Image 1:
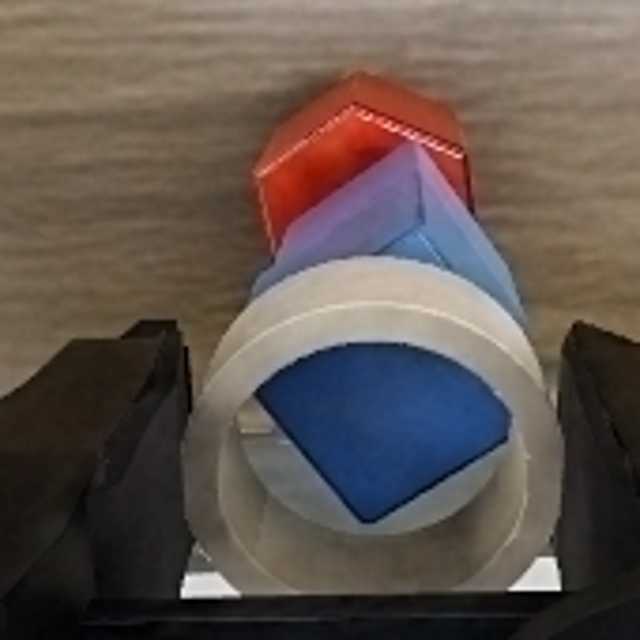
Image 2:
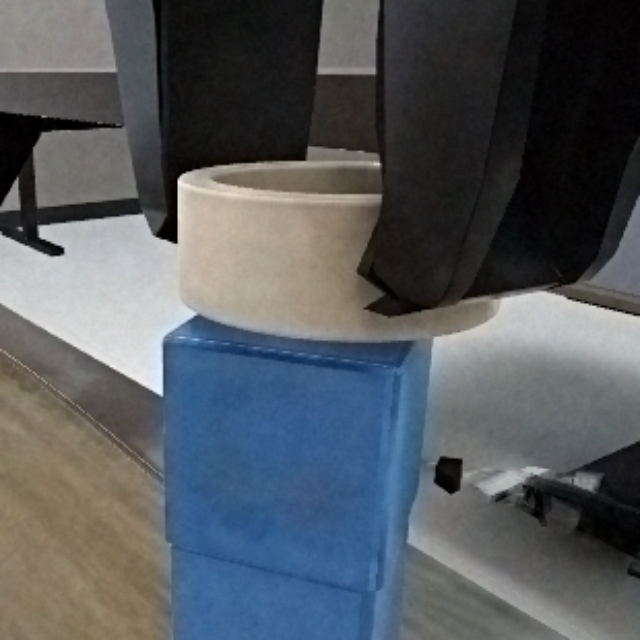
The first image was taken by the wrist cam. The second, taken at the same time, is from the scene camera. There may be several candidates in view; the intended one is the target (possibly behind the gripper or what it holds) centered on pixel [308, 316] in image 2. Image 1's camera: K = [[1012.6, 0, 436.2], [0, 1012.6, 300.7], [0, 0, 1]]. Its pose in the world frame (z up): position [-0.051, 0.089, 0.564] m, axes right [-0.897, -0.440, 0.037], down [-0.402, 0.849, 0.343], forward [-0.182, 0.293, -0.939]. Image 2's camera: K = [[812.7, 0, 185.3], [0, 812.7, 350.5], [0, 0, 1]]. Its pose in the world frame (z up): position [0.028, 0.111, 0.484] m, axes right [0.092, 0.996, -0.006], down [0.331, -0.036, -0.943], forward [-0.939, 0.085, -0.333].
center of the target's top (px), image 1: [391, 387]
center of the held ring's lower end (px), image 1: [375, 417]
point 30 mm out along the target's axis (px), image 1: [390, 523]
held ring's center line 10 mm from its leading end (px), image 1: [375, 459]
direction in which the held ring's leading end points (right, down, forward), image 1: [-0.05, -0.35, 0.93]
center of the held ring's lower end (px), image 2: [333, 295]
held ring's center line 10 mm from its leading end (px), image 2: [338, 219]
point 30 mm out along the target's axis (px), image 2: [319, 76]
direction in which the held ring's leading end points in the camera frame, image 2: [0.00, 0.95, 0.32]
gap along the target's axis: 2.9 mm
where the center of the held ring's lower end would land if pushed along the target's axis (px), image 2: [332, 316]
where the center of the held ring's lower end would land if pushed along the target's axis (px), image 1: [376, 406]
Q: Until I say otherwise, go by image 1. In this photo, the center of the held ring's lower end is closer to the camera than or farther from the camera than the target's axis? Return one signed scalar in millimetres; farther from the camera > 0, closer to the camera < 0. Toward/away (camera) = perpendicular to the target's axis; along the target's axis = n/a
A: 2.6
